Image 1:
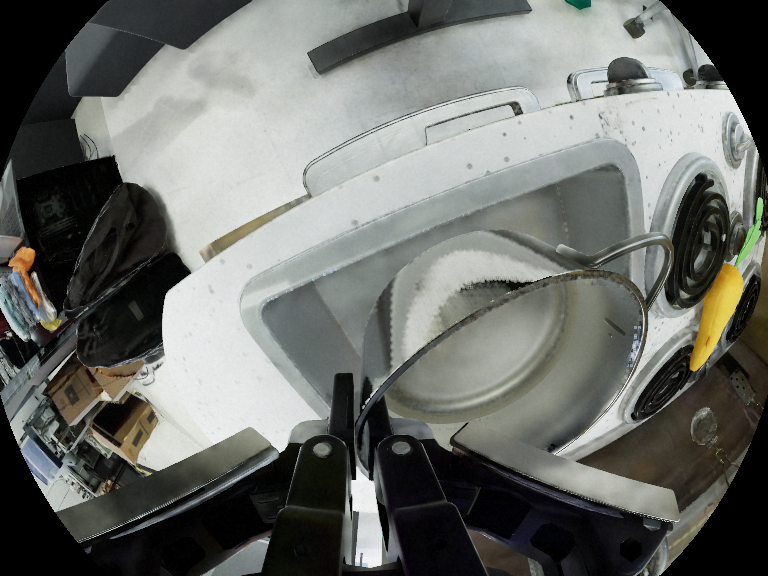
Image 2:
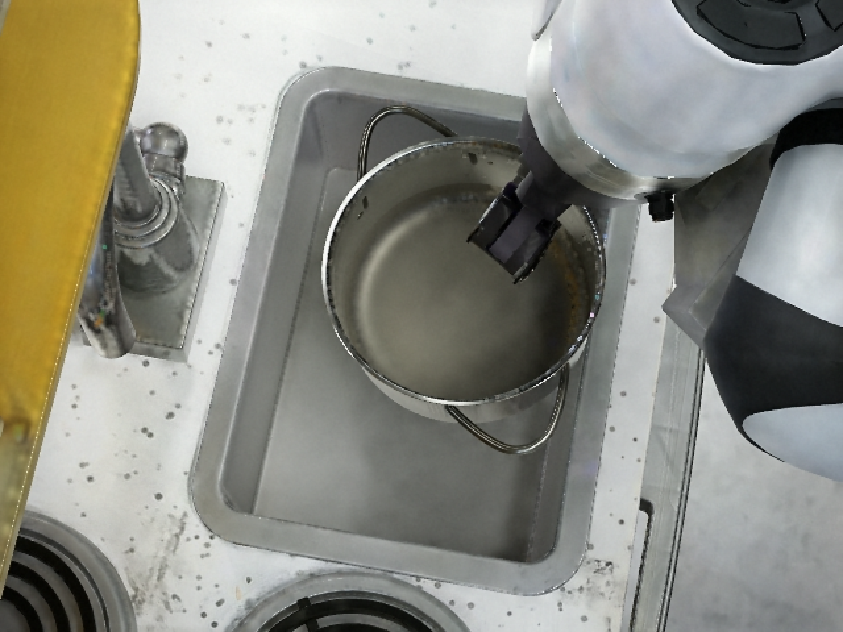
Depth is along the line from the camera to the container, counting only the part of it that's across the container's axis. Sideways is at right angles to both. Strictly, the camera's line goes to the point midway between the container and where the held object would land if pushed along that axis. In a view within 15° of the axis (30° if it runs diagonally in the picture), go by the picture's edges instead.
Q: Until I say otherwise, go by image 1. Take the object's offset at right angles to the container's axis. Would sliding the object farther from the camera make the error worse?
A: No

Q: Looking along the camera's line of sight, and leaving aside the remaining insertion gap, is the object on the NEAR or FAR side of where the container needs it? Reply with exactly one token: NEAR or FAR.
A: NEAR

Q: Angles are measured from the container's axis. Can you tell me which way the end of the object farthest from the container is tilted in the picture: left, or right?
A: Right

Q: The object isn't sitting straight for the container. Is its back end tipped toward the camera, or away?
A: Away

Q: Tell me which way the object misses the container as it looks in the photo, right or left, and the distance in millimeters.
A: Left, 3.3 millimeters

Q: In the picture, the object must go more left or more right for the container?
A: More right
